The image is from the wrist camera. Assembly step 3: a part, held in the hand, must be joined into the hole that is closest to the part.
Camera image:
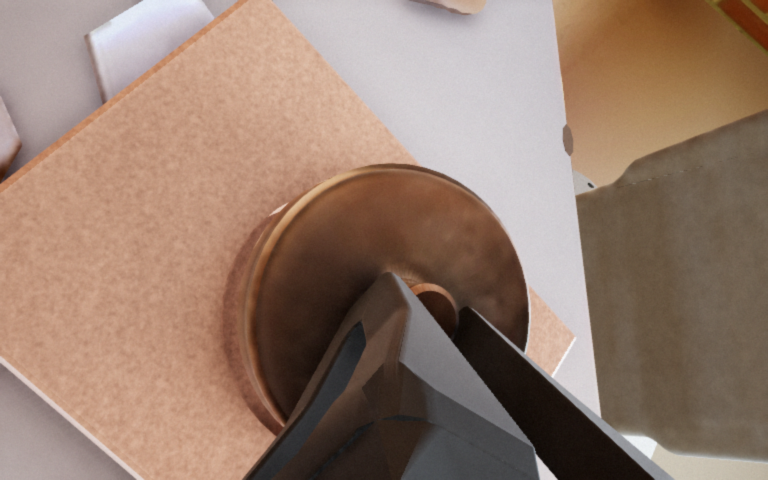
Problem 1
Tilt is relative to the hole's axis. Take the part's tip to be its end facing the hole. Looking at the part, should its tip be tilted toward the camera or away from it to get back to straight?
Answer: toward

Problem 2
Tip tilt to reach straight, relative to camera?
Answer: 8° toward the camera.

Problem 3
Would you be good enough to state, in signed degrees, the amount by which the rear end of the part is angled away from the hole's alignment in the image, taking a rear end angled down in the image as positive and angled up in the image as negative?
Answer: +8°

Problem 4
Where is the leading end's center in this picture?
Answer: (379, 313)

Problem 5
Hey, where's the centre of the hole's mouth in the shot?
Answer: (354, 320)

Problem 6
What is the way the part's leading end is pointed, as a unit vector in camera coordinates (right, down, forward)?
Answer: [-0.38, 0.05, 0.93]

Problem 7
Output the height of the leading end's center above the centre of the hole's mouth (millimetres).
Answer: 14

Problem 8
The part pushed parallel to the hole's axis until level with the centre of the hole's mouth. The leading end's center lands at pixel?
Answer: (354, 319)
